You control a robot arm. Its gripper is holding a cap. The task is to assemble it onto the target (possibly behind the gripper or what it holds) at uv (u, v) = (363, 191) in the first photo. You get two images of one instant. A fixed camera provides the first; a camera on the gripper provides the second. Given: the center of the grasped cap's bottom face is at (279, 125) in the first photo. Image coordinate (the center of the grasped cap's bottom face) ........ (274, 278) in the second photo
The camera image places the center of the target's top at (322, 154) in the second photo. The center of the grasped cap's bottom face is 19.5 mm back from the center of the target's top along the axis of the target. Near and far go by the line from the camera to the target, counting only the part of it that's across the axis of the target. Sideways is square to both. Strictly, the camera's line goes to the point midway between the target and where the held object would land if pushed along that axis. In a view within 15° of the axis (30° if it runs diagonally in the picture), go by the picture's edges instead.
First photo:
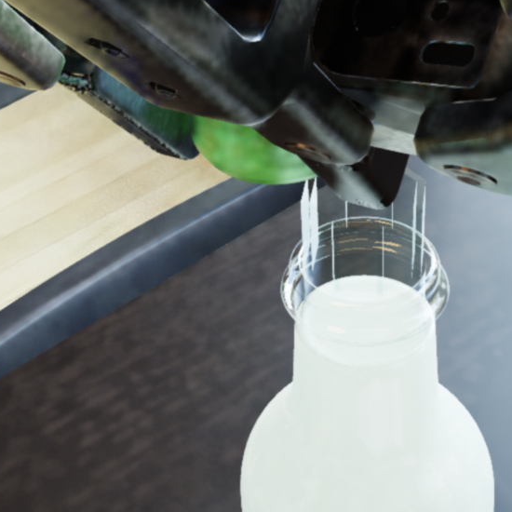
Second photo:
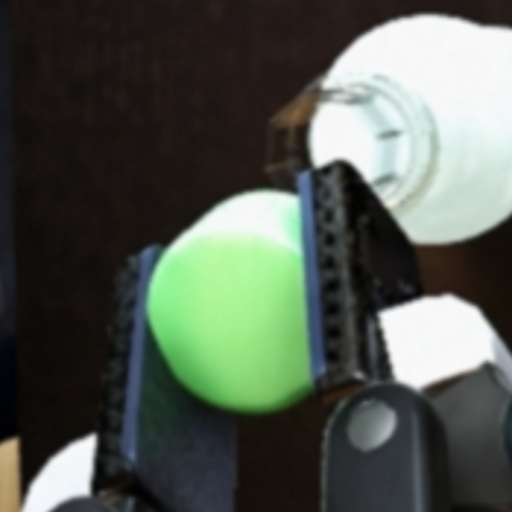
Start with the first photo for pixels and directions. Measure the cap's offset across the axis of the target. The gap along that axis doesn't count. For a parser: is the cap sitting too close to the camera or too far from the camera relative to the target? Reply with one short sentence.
It is too close to the camera.
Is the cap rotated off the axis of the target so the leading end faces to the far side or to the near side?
far side
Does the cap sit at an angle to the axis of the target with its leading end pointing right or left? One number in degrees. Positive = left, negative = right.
-1
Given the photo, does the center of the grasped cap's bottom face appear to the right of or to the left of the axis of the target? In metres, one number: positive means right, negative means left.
-0.0122
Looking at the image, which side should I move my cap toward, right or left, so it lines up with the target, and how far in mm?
Right, 12.2 mm
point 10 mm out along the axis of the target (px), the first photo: (362, 138)
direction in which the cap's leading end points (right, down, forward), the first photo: [0.09, 0.69, 0.71]
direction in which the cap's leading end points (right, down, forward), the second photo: [0.29, -0.09, 0.95]
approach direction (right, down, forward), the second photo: [0.40, 0.02, 0.92]
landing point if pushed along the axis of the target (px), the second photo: (319, 255)
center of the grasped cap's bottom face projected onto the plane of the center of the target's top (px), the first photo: (286, 233)
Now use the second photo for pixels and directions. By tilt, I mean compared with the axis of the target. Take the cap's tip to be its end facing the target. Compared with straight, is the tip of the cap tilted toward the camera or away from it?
The tip is tilted 4° away from the camera.
